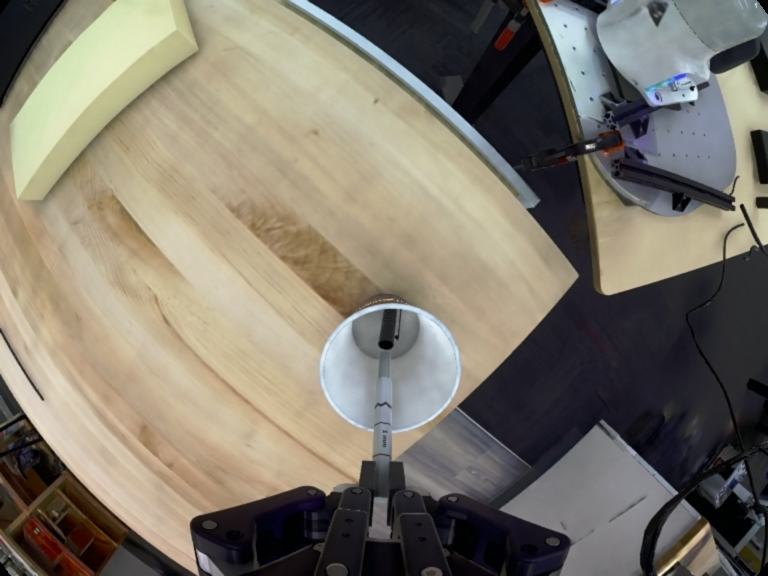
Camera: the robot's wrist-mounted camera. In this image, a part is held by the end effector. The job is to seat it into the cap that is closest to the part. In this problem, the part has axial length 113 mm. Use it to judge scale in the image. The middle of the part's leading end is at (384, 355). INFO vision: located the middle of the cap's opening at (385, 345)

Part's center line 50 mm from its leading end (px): (383, 408)
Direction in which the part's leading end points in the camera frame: [0.02, -0.53, 0.85]
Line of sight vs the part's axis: 43.9°
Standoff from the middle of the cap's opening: 8.4 mm
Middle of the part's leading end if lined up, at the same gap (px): (384, 353)
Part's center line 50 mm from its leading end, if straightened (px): (376, 414)
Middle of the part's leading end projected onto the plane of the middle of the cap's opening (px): (385, 346)

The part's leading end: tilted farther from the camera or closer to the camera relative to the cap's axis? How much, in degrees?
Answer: Farther, 9.3°

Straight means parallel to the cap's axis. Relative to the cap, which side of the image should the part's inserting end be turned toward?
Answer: Right

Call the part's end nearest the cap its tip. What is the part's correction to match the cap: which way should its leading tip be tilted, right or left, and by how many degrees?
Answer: Right, 4.3 degrees

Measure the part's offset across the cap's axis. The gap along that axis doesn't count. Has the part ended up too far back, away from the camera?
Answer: Yes

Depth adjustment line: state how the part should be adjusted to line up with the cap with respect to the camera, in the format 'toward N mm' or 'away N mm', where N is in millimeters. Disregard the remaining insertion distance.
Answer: toward 2.1 mm
